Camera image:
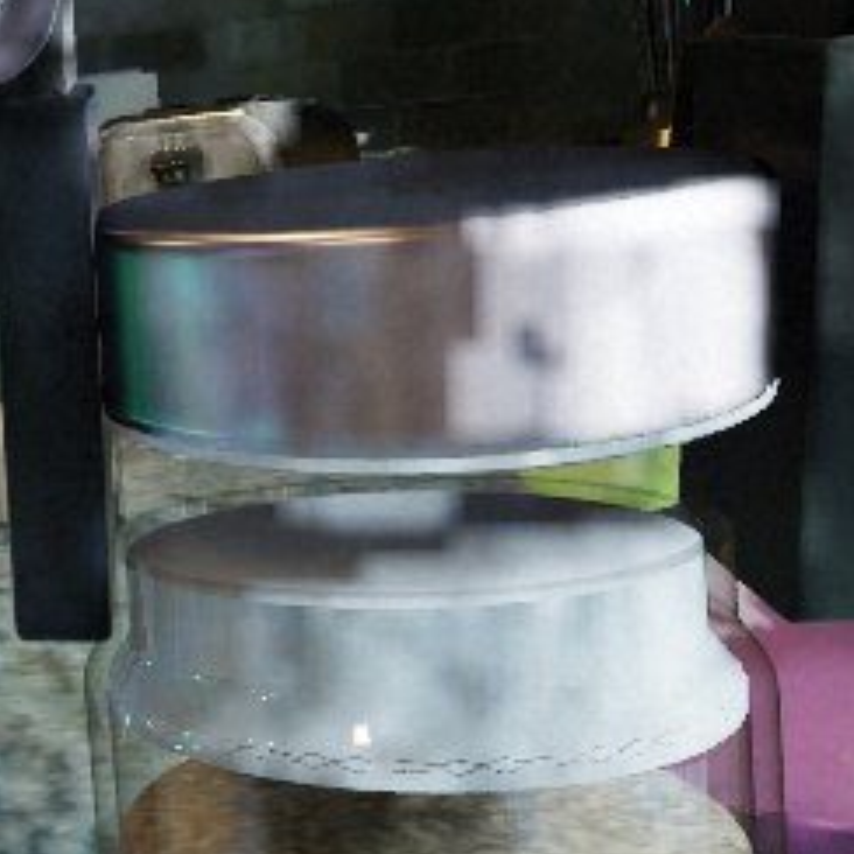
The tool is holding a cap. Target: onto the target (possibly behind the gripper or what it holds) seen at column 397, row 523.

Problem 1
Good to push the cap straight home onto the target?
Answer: No. Tilt the cap's upper end 7° away from the viewer, pivoting on its lower end. Shift the cap 1 mm to the left and 5 mm toward the viewer. Then slide it straight on.
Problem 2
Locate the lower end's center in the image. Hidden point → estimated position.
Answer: [412, 389]
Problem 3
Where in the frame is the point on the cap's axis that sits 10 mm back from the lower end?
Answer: [405, 248]
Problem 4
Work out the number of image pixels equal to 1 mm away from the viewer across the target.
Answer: 3.0
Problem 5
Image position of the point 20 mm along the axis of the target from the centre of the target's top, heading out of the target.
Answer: [381, 228]
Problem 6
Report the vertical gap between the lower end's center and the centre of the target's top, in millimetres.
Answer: 9 mm
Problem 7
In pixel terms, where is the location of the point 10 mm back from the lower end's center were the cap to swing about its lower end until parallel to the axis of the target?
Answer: [404, 247]
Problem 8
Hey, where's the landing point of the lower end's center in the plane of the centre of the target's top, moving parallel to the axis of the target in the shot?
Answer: [418, 508]
